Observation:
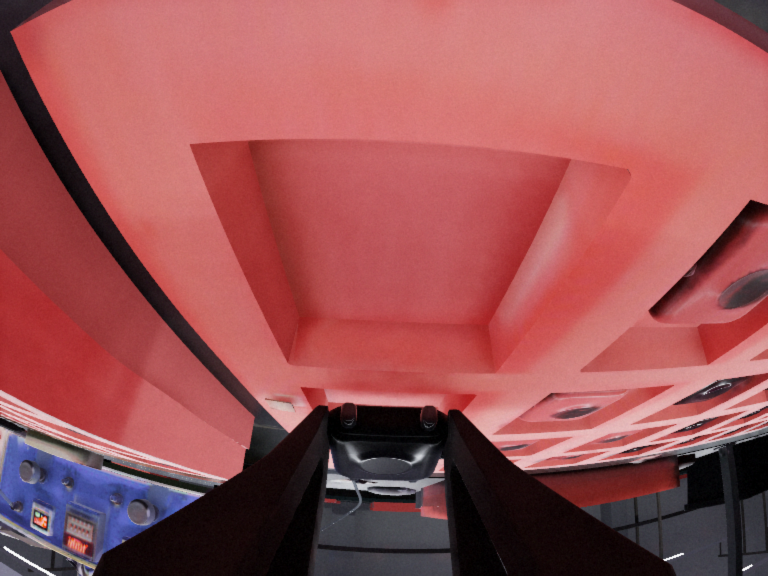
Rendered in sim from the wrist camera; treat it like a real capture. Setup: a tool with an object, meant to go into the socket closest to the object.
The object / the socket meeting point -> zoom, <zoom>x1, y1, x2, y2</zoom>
<zoom>210, 206, 580, 576</zoom>
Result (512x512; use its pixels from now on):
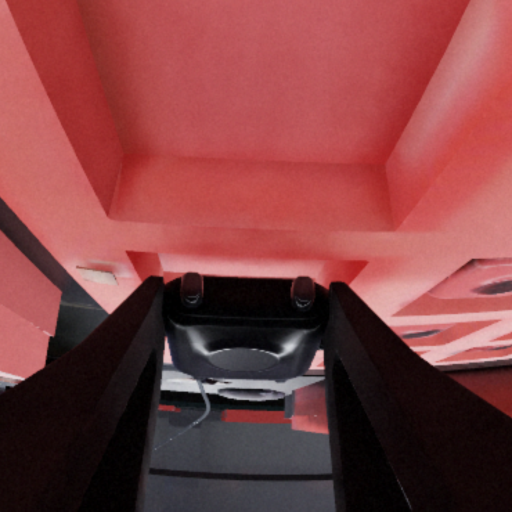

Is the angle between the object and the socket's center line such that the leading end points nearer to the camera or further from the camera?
further

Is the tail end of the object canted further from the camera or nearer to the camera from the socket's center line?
nearer

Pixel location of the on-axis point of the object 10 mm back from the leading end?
(242, 358)

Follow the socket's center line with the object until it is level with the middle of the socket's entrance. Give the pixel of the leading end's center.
(245, 286)

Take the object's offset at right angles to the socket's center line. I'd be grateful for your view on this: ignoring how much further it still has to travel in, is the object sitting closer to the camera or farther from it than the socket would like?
closer

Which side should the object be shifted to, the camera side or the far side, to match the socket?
The far side, 6.4 mm.

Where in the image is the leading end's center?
(243, 318)

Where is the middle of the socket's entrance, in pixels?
(242, 292)

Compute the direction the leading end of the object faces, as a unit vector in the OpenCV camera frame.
[0.03, -0.68, 0.73]
